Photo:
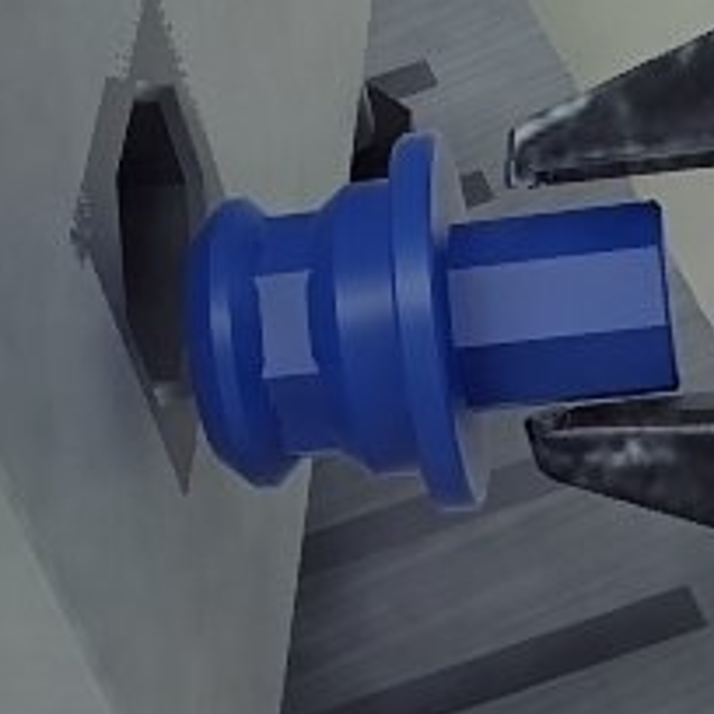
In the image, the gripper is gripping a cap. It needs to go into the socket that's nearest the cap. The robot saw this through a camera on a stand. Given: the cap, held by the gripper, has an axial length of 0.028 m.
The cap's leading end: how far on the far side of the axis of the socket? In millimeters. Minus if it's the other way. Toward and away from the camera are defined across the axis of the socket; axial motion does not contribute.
-7.0
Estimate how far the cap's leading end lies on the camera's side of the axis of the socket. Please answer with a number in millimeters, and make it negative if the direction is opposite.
7.0
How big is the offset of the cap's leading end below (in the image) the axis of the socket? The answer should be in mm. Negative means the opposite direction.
6.9
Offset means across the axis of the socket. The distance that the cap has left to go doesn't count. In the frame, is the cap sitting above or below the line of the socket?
Below
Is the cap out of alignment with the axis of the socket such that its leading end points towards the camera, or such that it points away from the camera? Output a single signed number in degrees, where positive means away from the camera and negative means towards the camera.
-2
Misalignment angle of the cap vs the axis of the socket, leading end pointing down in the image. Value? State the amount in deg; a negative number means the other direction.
3
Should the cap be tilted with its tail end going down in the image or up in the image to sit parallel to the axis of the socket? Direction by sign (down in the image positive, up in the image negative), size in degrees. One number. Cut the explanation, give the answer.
3
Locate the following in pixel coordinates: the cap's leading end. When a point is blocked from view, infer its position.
(214, 347)
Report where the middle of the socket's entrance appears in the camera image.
(163, 240)
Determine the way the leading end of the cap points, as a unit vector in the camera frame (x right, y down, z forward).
[-0.97, 0.10, 0.20]
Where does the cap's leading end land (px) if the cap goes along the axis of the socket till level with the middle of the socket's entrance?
(138, 351)
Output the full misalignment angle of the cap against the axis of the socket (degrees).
4°
